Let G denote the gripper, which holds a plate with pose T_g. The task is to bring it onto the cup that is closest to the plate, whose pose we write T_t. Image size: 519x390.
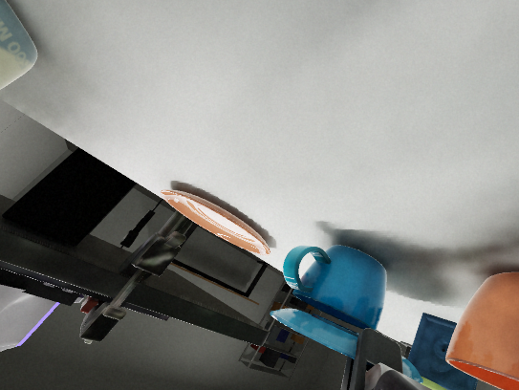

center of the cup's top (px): (333, 313)
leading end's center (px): (351, 330)
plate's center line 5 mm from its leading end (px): (347, 338)
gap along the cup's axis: 5.2 mm
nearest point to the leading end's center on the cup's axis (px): (329, 320)
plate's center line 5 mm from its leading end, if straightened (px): (347, 338)
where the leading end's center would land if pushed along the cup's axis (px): (354, 322)
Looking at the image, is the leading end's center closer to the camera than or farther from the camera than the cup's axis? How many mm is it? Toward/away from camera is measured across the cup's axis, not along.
Can't tell exactly from this view: somewhere between 17.0 mm closer and 10.0 mm farther. I'd look again from closer, or from another side.
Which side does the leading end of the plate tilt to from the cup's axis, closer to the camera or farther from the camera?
closer
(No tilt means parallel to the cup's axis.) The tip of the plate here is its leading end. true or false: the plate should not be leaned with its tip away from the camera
false
